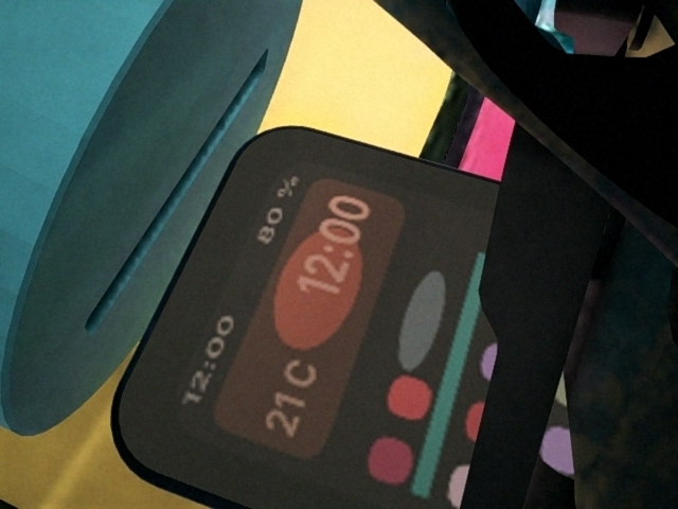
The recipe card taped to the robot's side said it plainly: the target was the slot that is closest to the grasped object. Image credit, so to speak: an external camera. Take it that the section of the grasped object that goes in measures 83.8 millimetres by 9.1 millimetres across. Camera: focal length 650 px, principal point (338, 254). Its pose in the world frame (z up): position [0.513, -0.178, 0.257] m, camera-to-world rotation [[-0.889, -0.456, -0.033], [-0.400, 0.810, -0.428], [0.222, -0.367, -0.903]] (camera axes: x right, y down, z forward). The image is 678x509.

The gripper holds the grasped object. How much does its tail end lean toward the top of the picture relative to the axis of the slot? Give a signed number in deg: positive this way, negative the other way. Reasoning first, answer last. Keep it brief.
Leading end at (181, 269)
50 mm back along its center line: (406, 341)
If it were straight, that would be at (388, 374)
The difference has a component of 39.1 px toward the top of the picture
At about 4.79 px/mm, that's 39.1 / 4.79 = 8.2 mm
Its tail end leans asin(8.2 / 50) = 9° that way, so its leading end points toward the bottom of the picture
Final answer: 9
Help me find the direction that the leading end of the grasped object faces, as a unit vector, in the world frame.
[0.97, 0.08, -0.24]
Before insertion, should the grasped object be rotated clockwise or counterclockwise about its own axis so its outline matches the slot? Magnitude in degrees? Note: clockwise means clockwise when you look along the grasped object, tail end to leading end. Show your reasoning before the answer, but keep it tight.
Across its leading end, its midline runs from (108, 417) to (242, 147)
Matched to the slot, that would run from (107, 416) to (242, 149)
So it's rolled about 1° counterclockwise
Final answer: Clockwise, 1°
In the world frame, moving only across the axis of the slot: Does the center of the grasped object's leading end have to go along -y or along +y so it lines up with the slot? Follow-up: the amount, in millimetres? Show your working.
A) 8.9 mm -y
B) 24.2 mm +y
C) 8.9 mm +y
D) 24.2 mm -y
Move toward the bottom of the picture ≈ -18.8 mm, along [0.00, 0.93, -0.37]
Move to the far side ≈ 18.1 mm, along [0.00, -0.37, -0.93]
y: -18.8 × 0.93 + 18.1 × -0.37 = -24.2 mm
Final answer: D
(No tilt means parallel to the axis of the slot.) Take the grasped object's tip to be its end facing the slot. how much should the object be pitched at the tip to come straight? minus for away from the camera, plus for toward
+11°
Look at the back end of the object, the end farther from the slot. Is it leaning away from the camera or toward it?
Toward it
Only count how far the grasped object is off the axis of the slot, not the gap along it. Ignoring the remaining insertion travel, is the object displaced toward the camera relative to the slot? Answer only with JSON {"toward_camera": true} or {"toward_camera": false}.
{"toward_camera": true}
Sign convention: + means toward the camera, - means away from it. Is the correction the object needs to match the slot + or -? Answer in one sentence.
The correction is -.
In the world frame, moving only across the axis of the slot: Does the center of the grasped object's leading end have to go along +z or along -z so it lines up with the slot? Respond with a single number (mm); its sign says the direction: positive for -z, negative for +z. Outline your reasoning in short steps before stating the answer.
Move toward the bottom of the picture ≈ -18.8 mm, along [0.00, 0.93, -0.37]
Move to the far side ≈ 18.1 mm, along [0.00, -0.37, -0.93]
z: -18.8 × -0.37 + 18.1 × -0.93 = -9.9 mm
Final answer: 9.9
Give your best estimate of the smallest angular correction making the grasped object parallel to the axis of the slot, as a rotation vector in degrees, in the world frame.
[0, -14, -5]
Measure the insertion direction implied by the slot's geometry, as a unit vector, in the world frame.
[1.00, 0.00, 0.00]
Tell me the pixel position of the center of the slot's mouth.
(187, 179)
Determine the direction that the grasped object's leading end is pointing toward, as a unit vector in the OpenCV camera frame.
[-0.95, -0.29, 0.15]
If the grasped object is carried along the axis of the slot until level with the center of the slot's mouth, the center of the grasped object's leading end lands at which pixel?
(131, 243)
